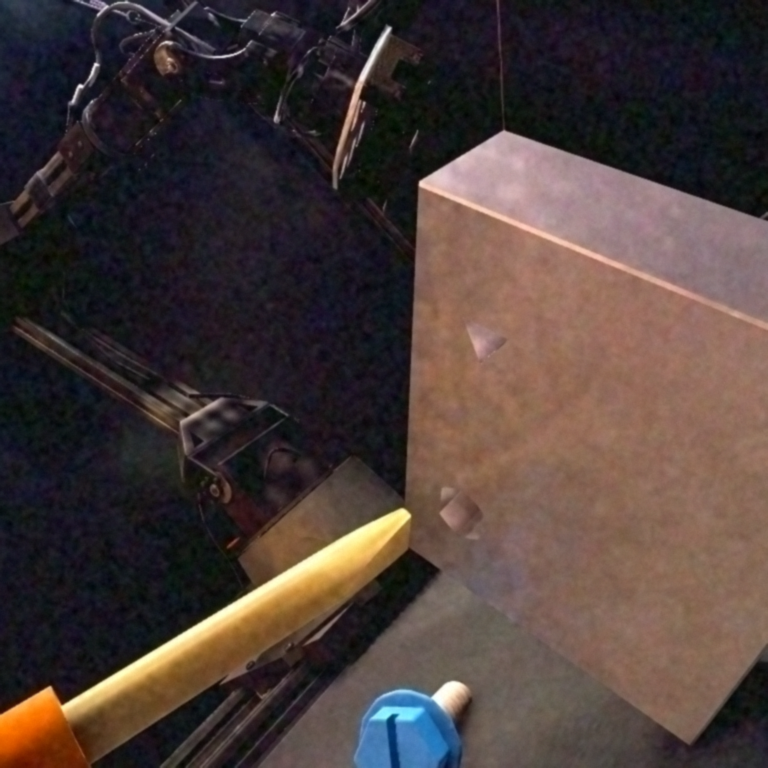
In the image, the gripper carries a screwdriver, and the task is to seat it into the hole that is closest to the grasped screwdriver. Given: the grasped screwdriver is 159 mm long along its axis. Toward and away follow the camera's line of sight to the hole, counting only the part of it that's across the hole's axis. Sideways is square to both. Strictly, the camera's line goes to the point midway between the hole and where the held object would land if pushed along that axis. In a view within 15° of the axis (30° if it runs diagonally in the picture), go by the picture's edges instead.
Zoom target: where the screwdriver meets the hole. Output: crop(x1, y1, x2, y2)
crop(230, 390, 550, 710)
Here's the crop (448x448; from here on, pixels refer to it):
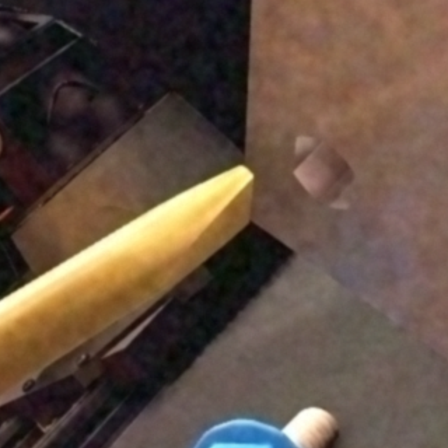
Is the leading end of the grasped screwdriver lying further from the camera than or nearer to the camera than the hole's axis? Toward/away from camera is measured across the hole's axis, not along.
Further
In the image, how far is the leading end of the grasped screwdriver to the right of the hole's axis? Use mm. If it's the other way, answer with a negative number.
-7
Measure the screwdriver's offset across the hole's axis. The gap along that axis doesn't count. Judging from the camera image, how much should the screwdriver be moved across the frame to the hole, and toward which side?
7 mm toward the right
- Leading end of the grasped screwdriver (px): x=247, y=193
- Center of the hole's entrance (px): x=323, y=173
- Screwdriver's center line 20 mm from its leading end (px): x=146, y=256
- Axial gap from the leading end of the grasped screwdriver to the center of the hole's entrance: 10 mm
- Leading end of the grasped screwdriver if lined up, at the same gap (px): x=284, y=214
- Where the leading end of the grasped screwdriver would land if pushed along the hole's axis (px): x=286, y=153
